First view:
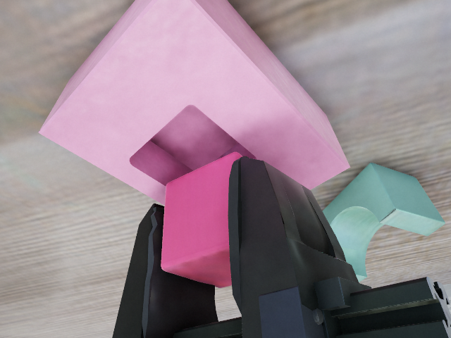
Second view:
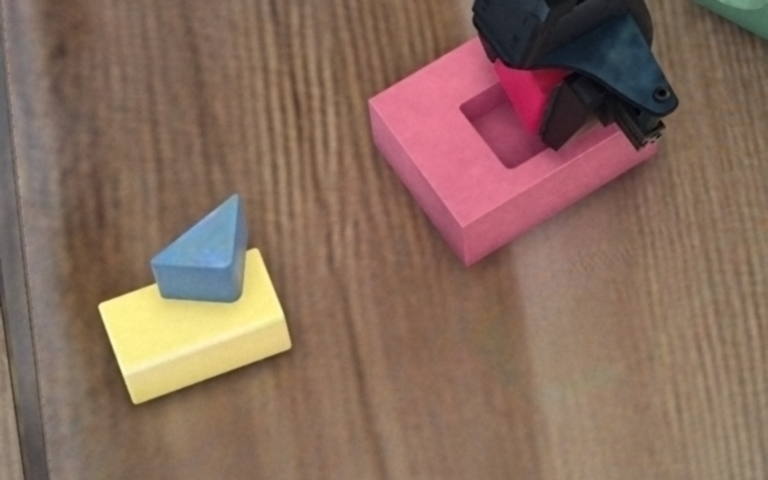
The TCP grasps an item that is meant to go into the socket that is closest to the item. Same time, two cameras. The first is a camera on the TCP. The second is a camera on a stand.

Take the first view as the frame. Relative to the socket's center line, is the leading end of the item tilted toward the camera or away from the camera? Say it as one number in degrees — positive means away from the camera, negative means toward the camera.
-12.0
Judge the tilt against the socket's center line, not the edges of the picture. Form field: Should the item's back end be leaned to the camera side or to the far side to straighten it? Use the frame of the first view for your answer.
The back end should be leaned 12.0° to the camera side.
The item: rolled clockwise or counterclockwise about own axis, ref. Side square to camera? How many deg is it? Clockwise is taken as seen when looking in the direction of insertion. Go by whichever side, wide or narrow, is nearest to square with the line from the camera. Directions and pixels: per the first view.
counterclockwise, 33.0°
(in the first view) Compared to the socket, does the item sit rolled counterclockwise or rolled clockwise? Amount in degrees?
clockwise, 7.4°
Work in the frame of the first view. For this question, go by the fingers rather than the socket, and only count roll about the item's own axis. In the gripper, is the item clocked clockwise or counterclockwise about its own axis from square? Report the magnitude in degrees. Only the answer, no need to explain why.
clockwise, 9.7°
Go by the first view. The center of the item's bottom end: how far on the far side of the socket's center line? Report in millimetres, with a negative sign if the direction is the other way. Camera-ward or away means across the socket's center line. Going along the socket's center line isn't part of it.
7.8
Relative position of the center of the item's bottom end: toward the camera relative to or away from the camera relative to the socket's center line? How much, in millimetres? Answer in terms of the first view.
away, 7.8 mm
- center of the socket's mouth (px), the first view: (194, 161)
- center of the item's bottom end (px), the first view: (224, 186)
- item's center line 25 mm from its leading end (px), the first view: (229, 257)
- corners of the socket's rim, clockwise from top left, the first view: (124, 160), (190, 102), (262, 162), (196, 205)
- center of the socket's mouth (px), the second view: (521, 116)
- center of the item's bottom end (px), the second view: (547, 88)
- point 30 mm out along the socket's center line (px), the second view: (519, 74)
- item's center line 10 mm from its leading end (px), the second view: (553, 75)
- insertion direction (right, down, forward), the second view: [0.06, 0.44, 0.90]
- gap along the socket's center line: 4.3 mm
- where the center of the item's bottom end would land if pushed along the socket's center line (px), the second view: (547, 94)
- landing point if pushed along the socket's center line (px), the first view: (224, 177)
